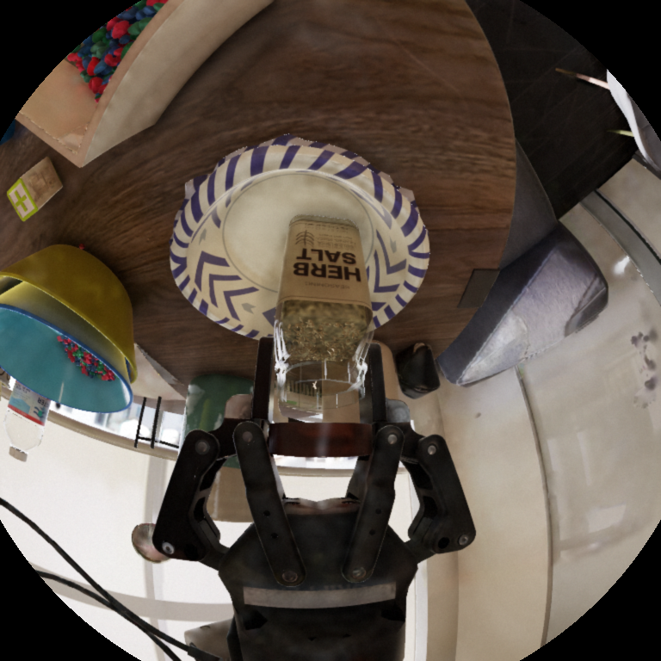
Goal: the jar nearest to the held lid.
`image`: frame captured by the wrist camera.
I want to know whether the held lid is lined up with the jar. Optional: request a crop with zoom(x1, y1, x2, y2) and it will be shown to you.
zoom(220, 330, 400, 510)
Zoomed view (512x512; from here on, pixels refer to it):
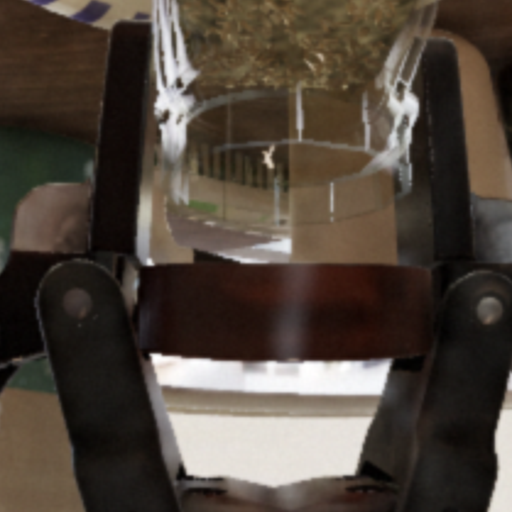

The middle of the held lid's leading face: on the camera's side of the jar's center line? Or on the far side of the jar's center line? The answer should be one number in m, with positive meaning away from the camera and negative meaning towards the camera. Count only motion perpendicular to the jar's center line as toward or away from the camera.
0.0040

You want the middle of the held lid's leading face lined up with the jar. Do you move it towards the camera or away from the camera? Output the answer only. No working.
Towards

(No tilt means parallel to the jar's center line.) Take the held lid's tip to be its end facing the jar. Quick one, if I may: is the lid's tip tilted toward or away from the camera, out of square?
Toward

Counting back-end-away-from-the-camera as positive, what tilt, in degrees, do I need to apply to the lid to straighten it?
-10 degrees

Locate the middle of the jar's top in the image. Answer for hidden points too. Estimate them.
(287, 189)

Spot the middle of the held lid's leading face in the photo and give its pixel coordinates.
(284, 272)

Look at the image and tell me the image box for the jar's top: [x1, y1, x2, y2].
[162, 139, 411, 226]

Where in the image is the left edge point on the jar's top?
(162, 189)

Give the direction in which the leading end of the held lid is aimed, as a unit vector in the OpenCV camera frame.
[0.00, -0.91, 0.41]

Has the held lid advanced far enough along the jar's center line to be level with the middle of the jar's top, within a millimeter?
No

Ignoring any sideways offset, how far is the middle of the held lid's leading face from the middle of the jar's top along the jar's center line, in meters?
0.0118 m

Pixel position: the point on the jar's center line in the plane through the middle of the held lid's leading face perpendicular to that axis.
(288, 266)

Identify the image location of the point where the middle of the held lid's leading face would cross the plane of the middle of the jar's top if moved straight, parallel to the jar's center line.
(283, 198)

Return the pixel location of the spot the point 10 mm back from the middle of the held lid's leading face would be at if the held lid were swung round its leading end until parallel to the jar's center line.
(285, 338)

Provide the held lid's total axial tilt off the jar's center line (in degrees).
10 deg
